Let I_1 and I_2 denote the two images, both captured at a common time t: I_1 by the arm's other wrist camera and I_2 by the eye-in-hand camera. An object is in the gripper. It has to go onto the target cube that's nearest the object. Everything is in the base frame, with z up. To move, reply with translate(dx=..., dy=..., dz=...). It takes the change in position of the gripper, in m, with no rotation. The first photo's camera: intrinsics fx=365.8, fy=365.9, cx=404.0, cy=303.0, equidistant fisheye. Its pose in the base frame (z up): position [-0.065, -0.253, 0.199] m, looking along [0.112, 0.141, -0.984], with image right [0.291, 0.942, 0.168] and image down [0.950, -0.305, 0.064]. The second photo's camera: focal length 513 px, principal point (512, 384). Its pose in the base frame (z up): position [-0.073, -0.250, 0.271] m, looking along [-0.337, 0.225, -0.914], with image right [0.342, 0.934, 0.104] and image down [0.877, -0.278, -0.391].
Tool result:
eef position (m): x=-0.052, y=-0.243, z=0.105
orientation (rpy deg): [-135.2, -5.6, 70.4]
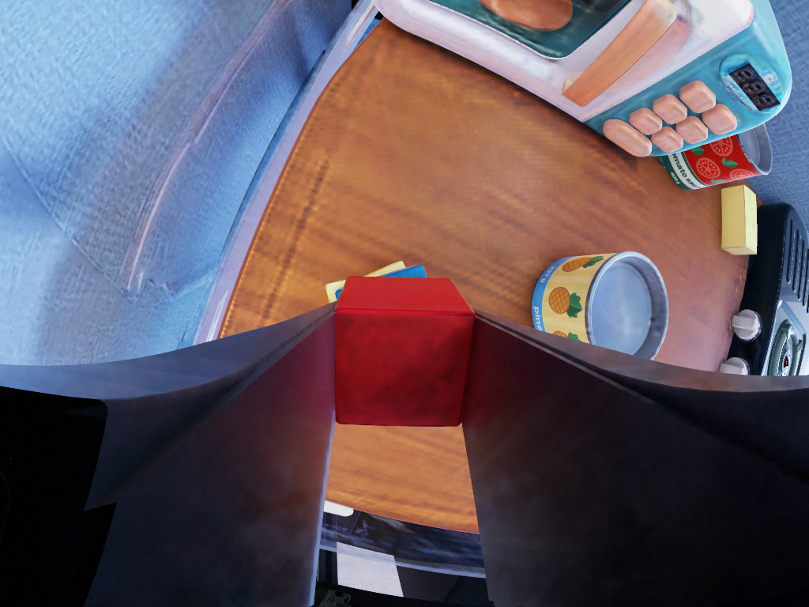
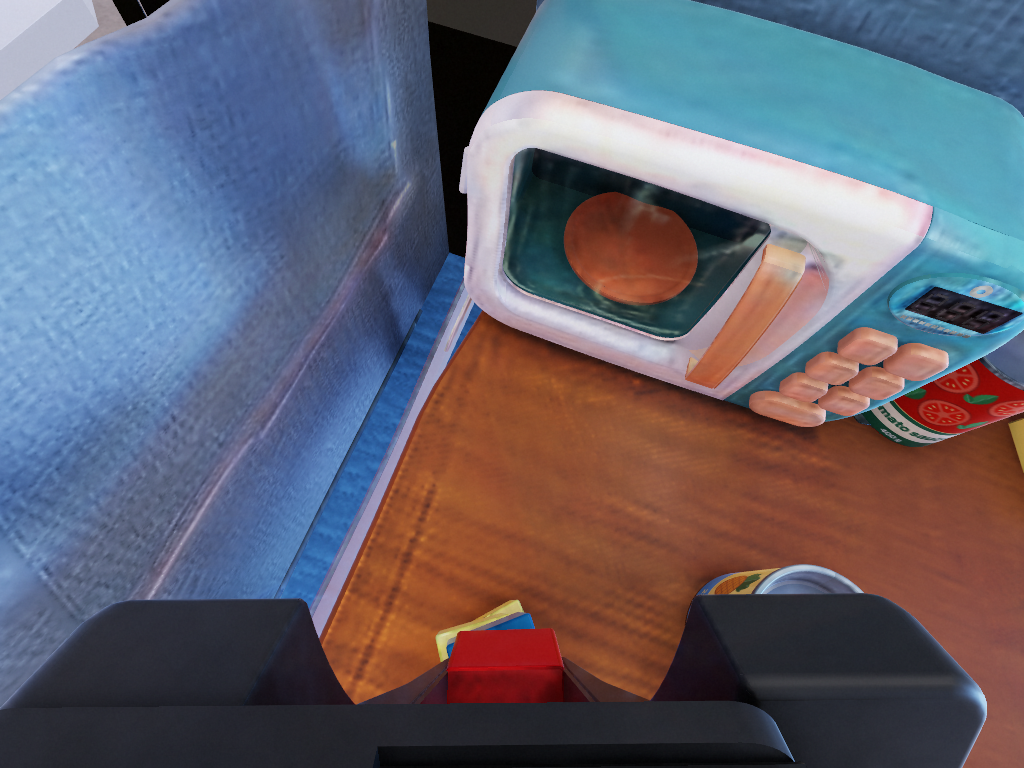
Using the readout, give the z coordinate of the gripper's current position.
0.105
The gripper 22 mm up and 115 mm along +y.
translate(dx=0.000, dy=0.115, dz=0.022)
